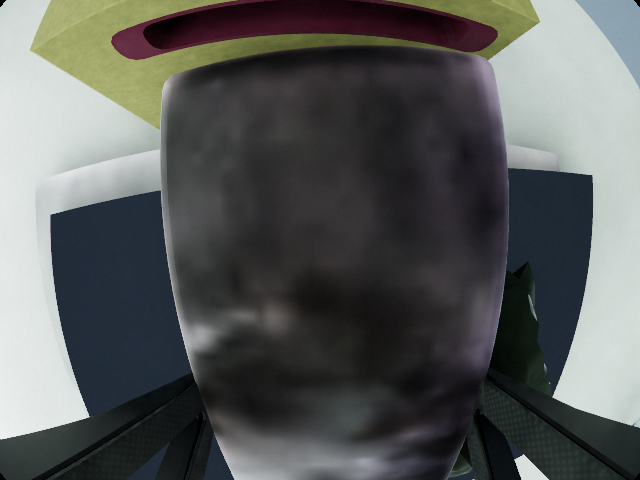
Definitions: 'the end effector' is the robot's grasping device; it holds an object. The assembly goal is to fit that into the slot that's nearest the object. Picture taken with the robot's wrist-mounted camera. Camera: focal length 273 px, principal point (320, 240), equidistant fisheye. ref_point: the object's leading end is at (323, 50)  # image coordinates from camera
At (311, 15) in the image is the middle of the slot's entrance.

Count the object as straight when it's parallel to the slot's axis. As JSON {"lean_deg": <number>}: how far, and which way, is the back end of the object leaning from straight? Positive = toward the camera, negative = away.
{"lean_deg": -4}

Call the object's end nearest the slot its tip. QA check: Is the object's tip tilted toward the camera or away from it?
The tip is tilted 4° toward the camera.

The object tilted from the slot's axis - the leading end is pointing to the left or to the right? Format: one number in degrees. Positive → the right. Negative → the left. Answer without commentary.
+1

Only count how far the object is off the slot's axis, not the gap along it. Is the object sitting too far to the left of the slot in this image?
No

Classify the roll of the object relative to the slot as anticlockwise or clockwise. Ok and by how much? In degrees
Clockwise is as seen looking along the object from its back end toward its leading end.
Anticlockwise, 9°

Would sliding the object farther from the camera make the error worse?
Yes

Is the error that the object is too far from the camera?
Yes
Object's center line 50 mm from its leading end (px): (335, 284)
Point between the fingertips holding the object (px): (340, 402)
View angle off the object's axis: 59°
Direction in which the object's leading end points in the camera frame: [-0.05, -0.99, -0.15]
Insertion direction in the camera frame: [-0.06, -0.99, -0.09]
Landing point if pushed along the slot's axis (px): (321, 19)
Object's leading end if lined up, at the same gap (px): (313, 46)
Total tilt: 4°
